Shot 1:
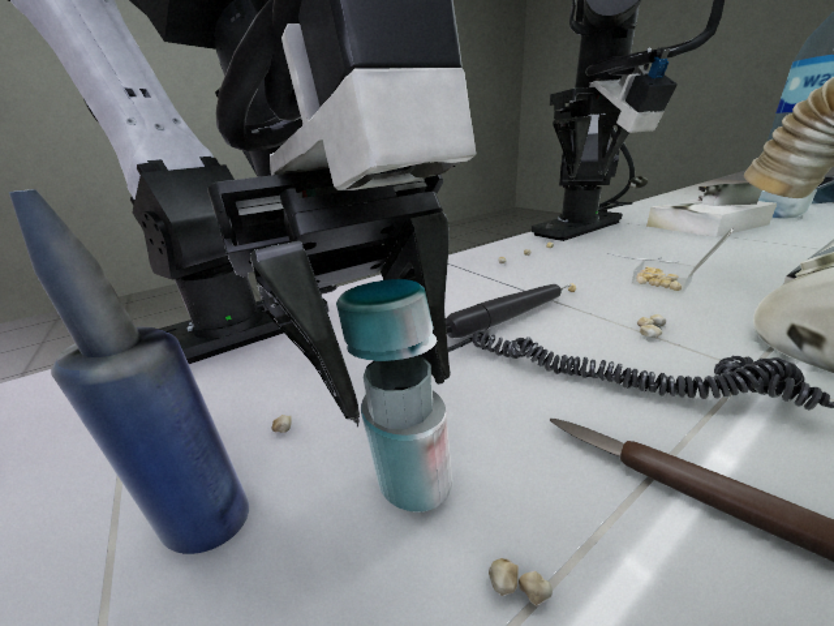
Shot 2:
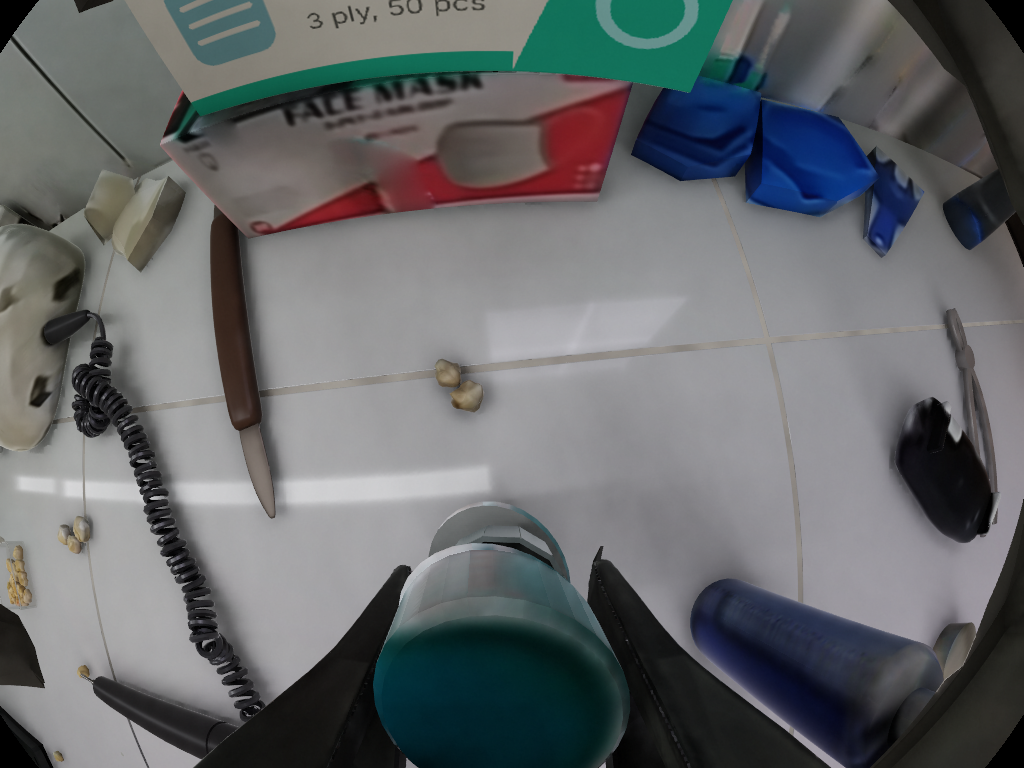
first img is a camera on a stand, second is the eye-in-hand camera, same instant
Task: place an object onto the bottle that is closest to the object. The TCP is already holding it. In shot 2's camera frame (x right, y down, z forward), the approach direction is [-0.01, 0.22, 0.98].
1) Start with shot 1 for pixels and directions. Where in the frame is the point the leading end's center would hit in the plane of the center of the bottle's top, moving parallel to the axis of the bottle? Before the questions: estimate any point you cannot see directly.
[393, 365]
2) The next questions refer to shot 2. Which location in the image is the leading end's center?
[496, 646]
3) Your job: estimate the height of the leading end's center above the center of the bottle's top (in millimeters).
12.8 mm
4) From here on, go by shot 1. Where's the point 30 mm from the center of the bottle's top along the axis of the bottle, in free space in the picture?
[390, 311]
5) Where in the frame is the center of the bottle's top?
[397, 370]
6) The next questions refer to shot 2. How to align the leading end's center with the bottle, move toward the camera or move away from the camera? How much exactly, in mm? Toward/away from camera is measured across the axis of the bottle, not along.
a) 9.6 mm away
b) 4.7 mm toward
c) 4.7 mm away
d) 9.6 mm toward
b
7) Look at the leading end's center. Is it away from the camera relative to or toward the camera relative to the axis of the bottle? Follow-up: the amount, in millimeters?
Away, 4.7 mm
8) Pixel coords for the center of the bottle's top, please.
[499, 604]
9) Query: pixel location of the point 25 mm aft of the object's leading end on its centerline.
[488, 735]
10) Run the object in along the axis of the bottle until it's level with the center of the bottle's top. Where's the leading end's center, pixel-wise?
[498, 623]
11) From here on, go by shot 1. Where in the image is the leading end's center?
[391, 341]
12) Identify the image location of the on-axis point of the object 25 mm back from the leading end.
[382, 287]
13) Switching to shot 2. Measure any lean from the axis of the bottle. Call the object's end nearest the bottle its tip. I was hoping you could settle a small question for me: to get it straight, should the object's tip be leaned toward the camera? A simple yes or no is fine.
No
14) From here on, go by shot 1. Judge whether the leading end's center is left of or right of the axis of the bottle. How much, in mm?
Left, 1.3 mm
